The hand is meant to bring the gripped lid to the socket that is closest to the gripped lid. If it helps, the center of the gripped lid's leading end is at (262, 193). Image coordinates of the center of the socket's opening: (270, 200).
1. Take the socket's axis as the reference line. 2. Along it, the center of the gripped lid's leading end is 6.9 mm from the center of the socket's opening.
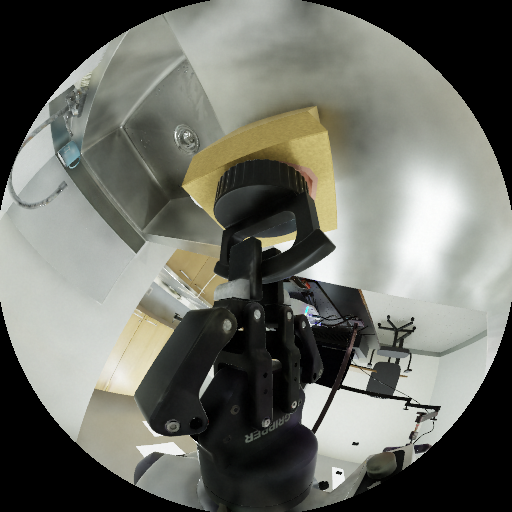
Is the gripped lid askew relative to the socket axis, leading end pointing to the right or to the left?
Right
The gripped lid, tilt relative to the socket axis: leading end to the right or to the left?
Right
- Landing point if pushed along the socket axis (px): (262, 187)
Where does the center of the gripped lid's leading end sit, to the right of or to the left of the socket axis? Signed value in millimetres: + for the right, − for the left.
-6
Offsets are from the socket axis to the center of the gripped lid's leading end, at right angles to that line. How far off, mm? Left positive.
6 mm
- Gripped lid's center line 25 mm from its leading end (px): (262, 221)
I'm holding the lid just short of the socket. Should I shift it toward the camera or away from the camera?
I should shift it away from the camera.
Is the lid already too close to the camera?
Yes
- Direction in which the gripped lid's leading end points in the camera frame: [0.03, -0.94, 0.34]
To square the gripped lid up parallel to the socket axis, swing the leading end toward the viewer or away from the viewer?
Away
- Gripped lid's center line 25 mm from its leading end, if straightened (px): (265, 218)
